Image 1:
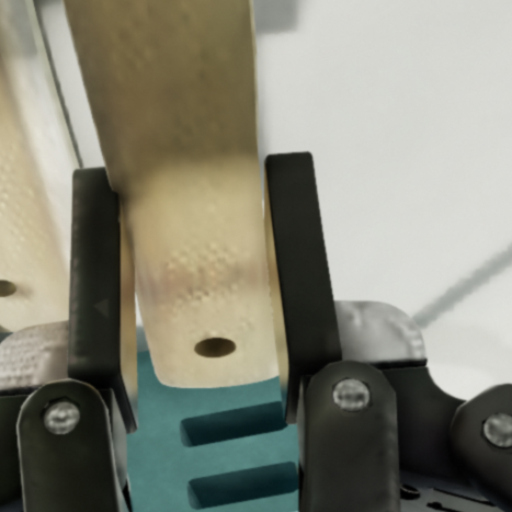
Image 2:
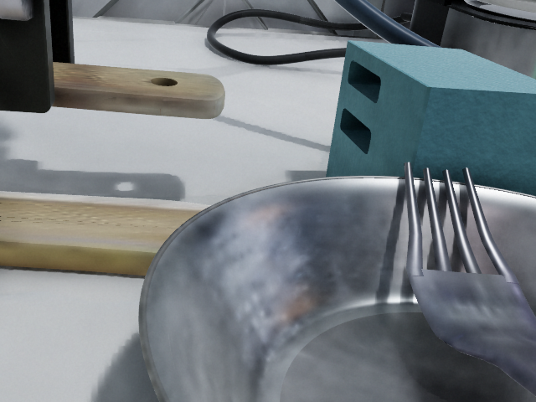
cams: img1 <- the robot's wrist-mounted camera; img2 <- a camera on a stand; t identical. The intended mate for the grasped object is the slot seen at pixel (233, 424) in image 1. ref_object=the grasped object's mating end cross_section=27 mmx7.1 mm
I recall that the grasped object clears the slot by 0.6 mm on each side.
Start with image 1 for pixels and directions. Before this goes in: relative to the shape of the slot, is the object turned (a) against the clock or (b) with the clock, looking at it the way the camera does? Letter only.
b
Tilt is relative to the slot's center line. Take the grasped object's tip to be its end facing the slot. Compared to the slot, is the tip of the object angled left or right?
Left.
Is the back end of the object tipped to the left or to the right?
right
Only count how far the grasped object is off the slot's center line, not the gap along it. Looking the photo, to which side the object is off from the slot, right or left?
Right
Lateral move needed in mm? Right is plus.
-1.6 mm
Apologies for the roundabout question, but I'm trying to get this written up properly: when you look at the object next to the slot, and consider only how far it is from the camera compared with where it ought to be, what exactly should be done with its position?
Move it farther from the camera
